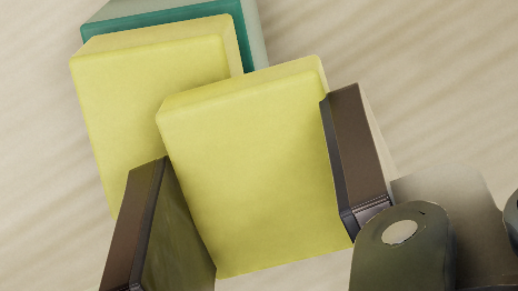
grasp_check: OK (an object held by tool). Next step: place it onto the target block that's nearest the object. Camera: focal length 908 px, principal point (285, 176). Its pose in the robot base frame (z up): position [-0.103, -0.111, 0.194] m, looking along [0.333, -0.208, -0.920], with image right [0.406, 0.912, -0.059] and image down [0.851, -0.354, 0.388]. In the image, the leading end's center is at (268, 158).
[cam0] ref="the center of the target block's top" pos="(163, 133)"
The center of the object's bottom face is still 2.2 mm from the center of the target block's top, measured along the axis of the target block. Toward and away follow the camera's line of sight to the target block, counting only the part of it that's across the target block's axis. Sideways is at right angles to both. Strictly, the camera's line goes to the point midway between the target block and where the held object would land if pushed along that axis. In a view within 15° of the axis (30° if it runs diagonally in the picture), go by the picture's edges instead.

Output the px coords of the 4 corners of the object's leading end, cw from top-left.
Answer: (163, 95), (318, 51), (368, 218), (222, 254)
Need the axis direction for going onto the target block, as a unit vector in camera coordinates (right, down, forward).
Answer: [0.06, -0.39, 0.92]
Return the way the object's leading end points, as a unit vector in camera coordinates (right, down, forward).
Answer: [0.05, -0.38, 0.92]
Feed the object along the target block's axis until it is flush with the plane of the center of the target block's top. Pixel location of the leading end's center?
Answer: (269, 153)
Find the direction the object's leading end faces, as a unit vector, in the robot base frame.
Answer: [0.00, -0.01, -1.00]
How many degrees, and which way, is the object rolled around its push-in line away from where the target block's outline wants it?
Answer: 7° counterclockwise.
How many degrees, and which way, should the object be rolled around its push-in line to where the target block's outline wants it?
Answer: 7° clockwise.
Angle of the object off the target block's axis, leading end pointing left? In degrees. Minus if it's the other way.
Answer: 0
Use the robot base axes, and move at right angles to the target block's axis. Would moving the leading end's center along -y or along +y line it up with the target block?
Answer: -y
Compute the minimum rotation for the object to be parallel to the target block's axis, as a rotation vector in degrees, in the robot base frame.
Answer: [0, 0, 0]
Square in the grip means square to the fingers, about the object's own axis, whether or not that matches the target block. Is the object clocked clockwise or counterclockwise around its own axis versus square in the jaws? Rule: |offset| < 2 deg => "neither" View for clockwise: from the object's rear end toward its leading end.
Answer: Clockwise
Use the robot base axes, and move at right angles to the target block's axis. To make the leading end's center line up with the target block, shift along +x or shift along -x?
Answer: -x
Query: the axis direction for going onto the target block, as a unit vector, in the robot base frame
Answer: [0.00, 0.00, -1.00]
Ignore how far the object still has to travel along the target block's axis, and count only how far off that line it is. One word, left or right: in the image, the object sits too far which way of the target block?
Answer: right
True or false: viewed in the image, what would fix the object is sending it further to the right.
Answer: False
